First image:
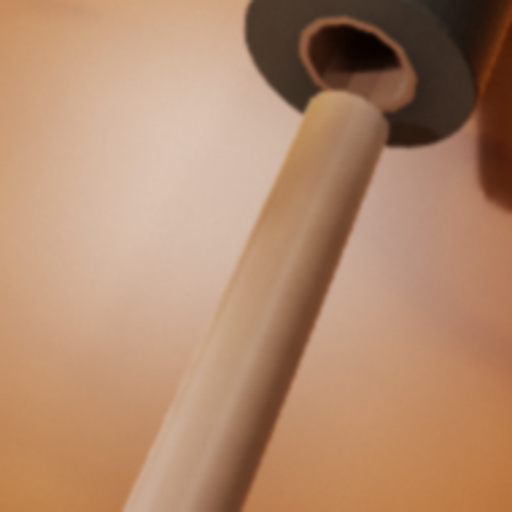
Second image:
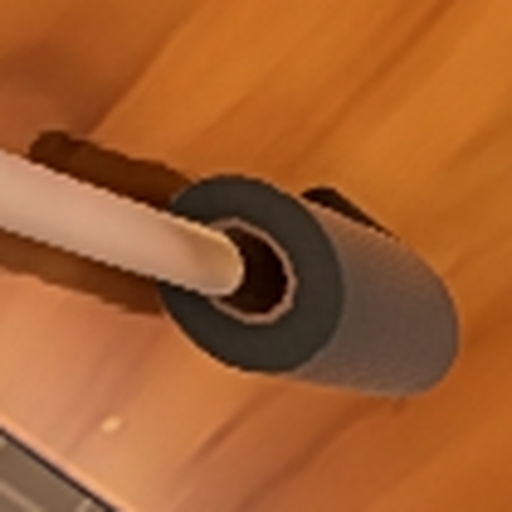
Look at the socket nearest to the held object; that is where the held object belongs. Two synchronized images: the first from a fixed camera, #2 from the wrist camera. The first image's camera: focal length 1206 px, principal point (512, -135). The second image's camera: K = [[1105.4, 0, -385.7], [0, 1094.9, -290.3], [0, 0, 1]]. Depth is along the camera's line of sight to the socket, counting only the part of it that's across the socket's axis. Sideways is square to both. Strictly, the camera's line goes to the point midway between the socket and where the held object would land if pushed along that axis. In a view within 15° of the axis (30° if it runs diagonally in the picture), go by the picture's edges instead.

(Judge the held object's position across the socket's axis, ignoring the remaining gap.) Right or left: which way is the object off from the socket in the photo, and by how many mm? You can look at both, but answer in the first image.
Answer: Right, 1.7 mm

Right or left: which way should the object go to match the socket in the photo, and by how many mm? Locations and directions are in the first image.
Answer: Left, 1.7 mm

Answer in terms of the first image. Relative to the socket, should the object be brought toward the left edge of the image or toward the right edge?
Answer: It should be brought toward the left edge.

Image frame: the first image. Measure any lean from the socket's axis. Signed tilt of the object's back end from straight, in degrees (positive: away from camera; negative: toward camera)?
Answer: +3°

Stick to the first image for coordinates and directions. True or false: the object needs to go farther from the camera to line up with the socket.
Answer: False

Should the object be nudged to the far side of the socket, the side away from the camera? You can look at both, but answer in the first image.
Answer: No

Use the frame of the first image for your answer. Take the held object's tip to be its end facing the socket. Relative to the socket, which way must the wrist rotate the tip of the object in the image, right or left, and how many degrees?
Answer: Right, 3 degrees

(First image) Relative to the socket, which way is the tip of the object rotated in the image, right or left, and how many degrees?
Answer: Left, 3 degrees
